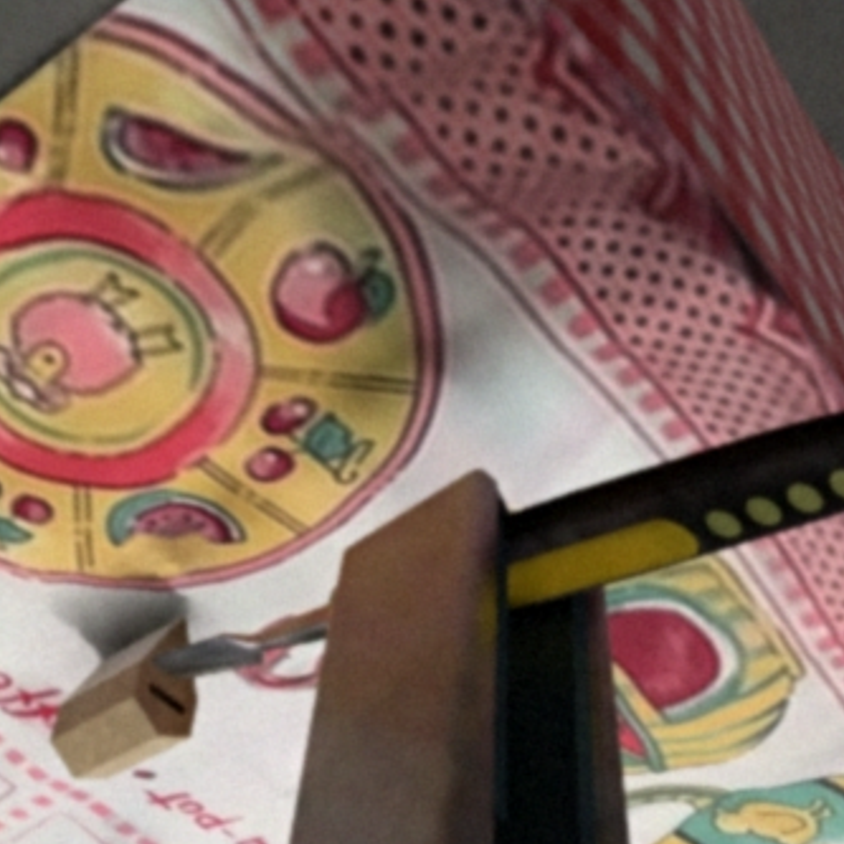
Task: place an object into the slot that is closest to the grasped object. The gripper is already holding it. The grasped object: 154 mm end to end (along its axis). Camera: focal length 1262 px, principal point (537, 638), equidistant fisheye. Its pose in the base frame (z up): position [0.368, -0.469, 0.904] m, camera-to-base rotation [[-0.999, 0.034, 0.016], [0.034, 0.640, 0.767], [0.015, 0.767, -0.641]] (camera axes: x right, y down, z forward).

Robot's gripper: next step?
Tilt the object's rear end 6° toward the top of the picture and 15° further from the camera, pivoting on its leading end. Move the object 4.5 mm toward the bottom of the picture and 3.6 mm further from the camera. Then slide it straight in.
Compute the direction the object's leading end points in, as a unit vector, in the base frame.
[0.78, 0.58, -0.26]
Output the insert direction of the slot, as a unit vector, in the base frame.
[0.85, 0.53, 0.00]
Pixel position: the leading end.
(161, 670)
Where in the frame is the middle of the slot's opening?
(166, 699)
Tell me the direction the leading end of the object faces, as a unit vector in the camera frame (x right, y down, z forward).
[-0.76, 0.20, 0.62]
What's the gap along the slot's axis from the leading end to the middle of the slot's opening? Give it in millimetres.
5.0 mm
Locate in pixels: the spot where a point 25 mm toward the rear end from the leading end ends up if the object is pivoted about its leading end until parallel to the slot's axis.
(272, 611)
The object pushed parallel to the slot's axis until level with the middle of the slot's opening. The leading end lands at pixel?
(141, 681)
